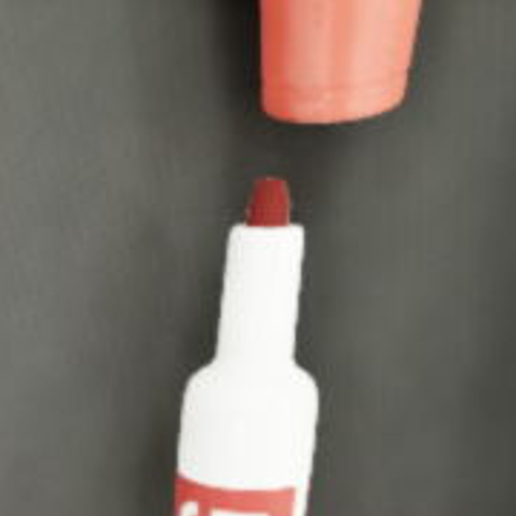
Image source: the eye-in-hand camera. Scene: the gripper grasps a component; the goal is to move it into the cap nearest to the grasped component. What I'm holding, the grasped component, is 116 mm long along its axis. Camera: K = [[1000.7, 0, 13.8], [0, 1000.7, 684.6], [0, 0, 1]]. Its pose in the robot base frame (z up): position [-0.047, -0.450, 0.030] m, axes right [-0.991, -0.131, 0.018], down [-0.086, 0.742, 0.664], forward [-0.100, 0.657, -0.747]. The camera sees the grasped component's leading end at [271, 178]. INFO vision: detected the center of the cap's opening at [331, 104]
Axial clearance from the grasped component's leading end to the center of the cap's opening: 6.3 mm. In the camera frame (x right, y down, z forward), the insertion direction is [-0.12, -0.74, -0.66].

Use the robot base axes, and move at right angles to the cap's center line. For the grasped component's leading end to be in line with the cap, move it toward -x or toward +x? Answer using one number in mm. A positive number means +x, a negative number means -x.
-6.9

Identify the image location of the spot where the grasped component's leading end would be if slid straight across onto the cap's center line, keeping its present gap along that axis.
[326, 164]

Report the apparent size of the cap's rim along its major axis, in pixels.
122 px

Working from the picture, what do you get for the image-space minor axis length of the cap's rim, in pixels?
30 px

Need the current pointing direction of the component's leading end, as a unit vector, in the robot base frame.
[0.14, -0.96, -0.23]

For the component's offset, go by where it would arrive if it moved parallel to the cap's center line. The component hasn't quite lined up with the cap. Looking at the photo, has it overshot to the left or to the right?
It has overshot to the left.

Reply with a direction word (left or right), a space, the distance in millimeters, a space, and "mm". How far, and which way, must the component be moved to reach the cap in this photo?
right 6.2 mm

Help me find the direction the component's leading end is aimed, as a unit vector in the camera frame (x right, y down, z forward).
[-0.01, -0.88, -0.48]

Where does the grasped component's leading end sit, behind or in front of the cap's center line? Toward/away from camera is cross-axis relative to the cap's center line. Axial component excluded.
in front

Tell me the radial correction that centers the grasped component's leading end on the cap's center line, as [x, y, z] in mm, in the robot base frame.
[-6.9, -1.8, -2.7]

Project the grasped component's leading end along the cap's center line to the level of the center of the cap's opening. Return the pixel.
[274, 119]

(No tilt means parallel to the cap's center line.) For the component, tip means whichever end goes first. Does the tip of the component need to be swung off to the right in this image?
No.

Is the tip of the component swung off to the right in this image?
Yes.

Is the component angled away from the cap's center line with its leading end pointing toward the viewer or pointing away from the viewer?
away

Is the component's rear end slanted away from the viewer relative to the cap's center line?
no

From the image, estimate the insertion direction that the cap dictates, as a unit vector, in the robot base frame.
[0.25, -0.97, 0.00]

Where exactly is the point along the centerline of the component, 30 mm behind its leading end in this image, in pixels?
[246, 432]

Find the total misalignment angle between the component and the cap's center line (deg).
15°
